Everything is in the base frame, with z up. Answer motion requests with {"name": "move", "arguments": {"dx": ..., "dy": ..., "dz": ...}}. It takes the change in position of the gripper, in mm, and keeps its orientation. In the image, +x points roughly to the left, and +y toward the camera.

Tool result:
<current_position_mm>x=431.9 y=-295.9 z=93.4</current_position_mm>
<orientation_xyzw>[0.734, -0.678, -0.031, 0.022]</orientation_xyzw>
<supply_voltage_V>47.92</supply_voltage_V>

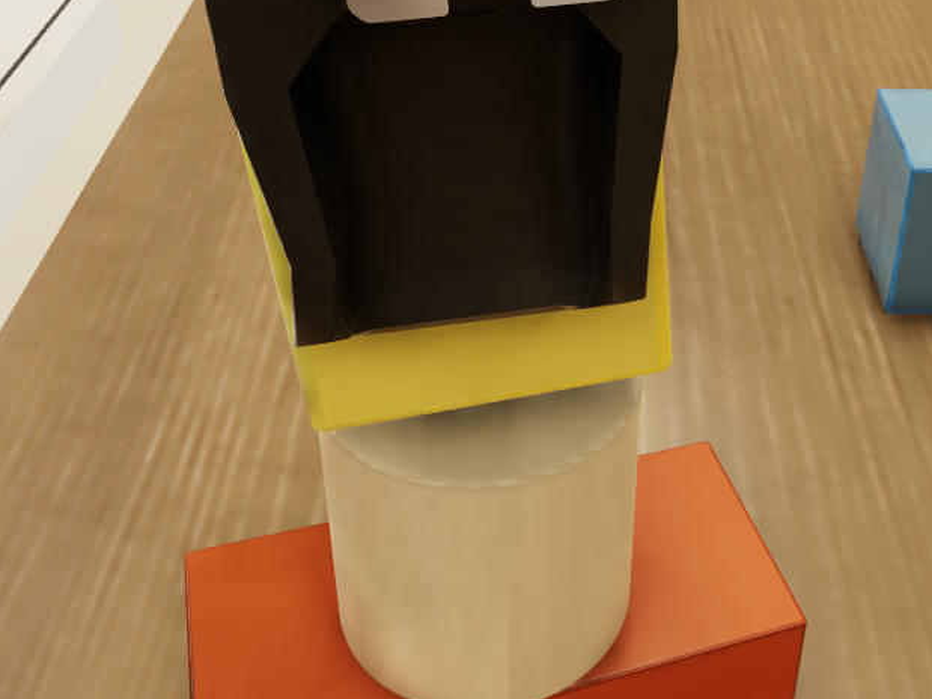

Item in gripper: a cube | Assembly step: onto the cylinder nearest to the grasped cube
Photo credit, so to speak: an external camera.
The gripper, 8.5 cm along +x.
{"name": "move", "arguments": {"dx": 85.0, "dy": 0.0, "dz": 0.0}}
